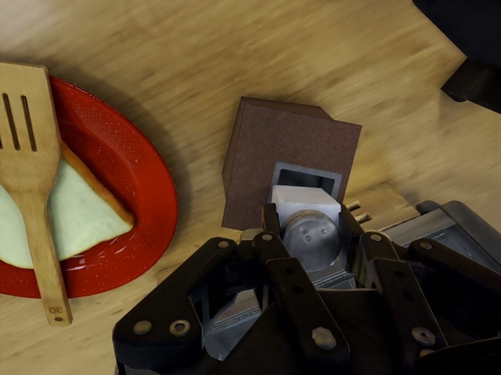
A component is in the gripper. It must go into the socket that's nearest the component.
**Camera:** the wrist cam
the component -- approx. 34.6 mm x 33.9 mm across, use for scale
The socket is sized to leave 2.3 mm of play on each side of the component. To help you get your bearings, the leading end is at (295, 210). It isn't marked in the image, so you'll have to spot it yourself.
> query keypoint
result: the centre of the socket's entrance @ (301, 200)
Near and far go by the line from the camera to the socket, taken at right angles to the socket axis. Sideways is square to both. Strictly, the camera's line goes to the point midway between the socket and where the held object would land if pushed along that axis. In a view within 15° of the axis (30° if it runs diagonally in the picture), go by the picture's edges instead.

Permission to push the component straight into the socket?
No. Twist the component 7.3° clockwise, as seen from its rear end. Move the component 7 mm right and 3 mm towards the camera. Then slide it straight in.
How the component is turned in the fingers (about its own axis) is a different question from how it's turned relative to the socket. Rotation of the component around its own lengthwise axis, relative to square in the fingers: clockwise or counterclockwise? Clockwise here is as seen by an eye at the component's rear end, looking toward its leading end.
Clockwise
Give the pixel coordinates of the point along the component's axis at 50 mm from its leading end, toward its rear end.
(305, 233)
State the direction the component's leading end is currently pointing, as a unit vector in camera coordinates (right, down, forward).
[0.03, -0.17, 0.98]
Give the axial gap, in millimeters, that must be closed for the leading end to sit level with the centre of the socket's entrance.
Unclear when looking along the axis: about 0 to 7 mm. A look from the side would help.
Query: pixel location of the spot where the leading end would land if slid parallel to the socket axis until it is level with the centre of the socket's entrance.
(294, 209)
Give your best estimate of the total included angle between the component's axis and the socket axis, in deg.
0.6°
